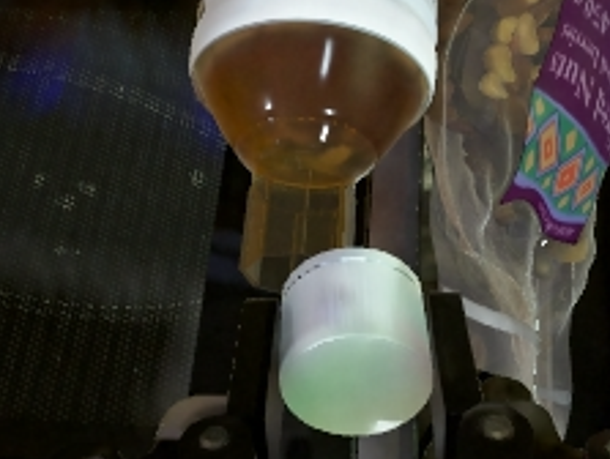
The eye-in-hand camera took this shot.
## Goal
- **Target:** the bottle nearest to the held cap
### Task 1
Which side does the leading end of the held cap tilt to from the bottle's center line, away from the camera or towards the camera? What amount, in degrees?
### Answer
away, 22 degrees
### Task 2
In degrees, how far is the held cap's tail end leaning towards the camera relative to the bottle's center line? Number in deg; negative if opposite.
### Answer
22
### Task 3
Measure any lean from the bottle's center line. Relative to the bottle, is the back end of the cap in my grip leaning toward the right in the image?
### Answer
Yes
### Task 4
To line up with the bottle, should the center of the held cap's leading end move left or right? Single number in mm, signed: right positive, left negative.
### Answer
-12.7
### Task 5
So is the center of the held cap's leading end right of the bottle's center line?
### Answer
yes
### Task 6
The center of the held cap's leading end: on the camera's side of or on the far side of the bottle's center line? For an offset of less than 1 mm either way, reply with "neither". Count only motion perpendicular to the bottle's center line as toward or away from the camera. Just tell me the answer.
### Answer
camera's side
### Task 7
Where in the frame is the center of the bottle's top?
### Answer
(295, 275)
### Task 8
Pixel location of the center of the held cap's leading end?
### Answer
(351, 299)
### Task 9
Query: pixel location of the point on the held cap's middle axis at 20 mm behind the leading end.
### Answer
(352, 373)
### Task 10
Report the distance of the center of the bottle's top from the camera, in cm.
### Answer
21.1 cm
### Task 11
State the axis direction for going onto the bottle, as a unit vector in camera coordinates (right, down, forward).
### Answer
[0.06, -0.85, 0.52]
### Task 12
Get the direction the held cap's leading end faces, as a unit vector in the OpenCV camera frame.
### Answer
[0.01, -0.60, 0.80]
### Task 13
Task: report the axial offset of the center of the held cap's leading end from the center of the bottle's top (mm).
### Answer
9.0 mm
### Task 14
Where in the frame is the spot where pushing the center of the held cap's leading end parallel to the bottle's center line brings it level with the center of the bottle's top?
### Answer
(353, 261)
